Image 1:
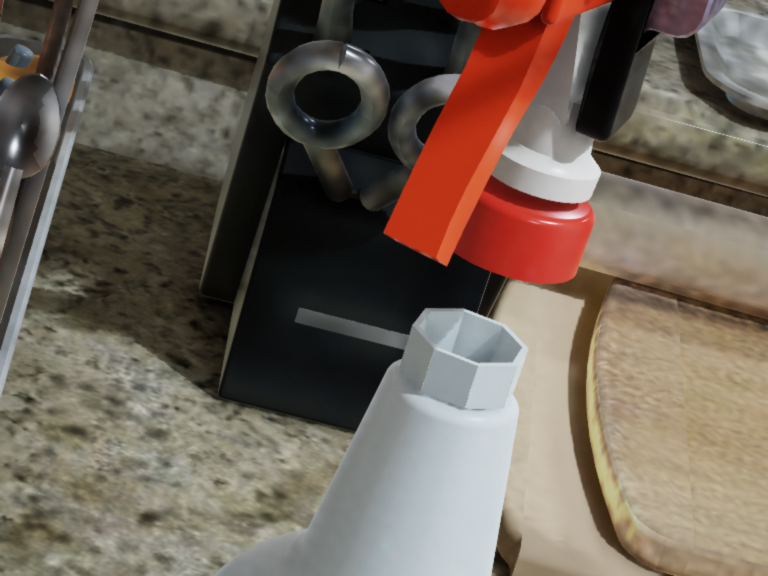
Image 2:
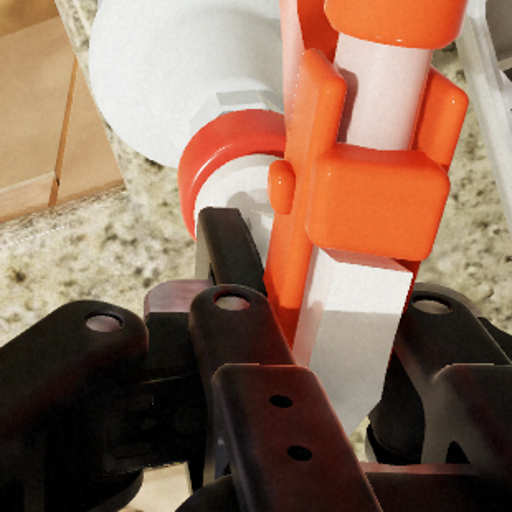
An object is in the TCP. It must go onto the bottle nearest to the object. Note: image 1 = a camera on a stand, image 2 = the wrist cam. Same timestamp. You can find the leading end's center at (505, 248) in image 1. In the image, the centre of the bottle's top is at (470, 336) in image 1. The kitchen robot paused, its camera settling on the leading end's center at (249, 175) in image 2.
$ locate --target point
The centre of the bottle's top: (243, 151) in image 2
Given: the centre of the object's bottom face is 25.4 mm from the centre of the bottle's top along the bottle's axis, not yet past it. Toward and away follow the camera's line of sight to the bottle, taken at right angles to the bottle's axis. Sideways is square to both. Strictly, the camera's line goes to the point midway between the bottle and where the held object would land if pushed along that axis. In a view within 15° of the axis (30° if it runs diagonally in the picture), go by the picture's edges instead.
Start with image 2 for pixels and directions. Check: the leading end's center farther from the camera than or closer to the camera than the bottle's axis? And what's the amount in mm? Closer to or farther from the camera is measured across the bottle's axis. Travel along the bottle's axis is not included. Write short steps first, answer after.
Image 2: leading end at (249, 175), bottle at (243, 151)
Image 1: leading end at (505, 248), bottle at (470, 336)
Let g be the gap along the axis, d the offset away from image 2's camera, and s the offset to the right in image 2
s ≈ -0.6 mm
In image 2 it looks 5.7 mm out along the axis: 0.39 g + 0.92 d = 5.7
In image 1 it looks 21.0 mm out along the axis: 0.9 g + 0.42 d - 0.07 s = 21.0
Solving: g = 25.4 mm, d = -4.6 mm
Final answer: 4.6 mm closer
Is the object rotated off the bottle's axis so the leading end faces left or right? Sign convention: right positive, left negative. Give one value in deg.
1
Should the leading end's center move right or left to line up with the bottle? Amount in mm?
0.6 mm right
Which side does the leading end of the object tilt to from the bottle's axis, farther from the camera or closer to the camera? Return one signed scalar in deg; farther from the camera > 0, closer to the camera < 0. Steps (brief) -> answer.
Leading end at (249, 175)
50 mm back along its center line: (286, 297)
If it were straight, that would be at (289, 287)
The difference has a component of 8.7 px farther from the camera
At about 4.88 px/mm, that's 8.7 / 4.88 = 1.8 mm
Its back end leans asin(1.8 / 50) = 2° that way, so its leading end points closer to the camera
Final answer: -2
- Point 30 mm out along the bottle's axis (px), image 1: (508, 220)
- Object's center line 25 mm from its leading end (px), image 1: (541, 146)
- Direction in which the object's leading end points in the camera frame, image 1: [-0.29, 0.88, 0.38]
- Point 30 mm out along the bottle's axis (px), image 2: (261, 200)
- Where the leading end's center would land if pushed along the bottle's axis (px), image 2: (235, 136)
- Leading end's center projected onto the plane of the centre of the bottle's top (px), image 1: (473, 346)
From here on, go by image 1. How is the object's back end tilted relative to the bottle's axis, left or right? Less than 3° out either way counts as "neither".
neither
